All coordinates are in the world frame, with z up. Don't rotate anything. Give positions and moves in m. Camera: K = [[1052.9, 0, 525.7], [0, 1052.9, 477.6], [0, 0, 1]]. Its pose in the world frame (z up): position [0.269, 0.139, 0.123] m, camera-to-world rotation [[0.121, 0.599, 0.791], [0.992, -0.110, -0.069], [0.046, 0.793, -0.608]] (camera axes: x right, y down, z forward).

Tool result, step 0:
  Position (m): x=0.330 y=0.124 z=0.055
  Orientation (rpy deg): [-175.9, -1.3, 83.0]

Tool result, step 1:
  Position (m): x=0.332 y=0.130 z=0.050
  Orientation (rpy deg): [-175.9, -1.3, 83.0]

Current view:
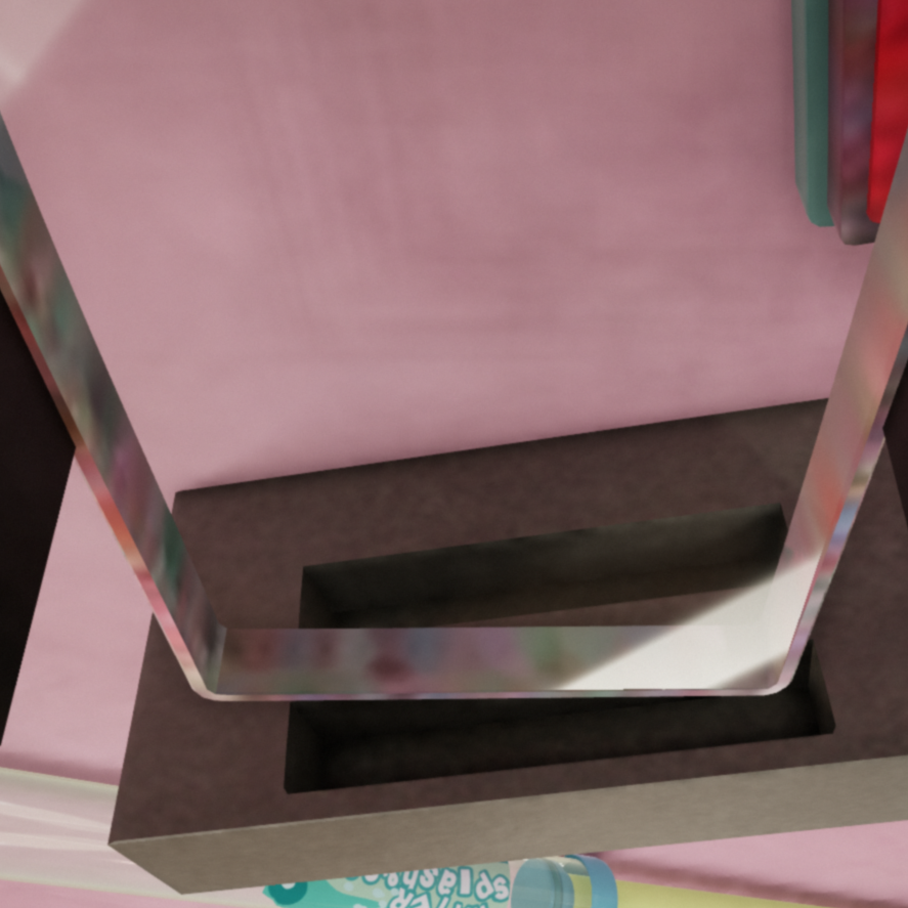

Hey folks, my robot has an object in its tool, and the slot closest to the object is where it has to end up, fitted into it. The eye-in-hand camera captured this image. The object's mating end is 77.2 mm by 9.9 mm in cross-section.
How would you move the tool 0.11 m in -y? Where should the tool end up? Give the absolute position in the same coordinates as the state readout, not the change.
x=0.332 y=0.020 z=0.050
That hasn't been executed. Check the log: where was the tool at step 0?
x=0.330 y=0.124 z=0.055
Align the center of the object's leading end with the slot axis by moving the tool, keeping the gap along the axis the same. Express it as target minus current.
x=0.000 y=0.004 z=-0.003
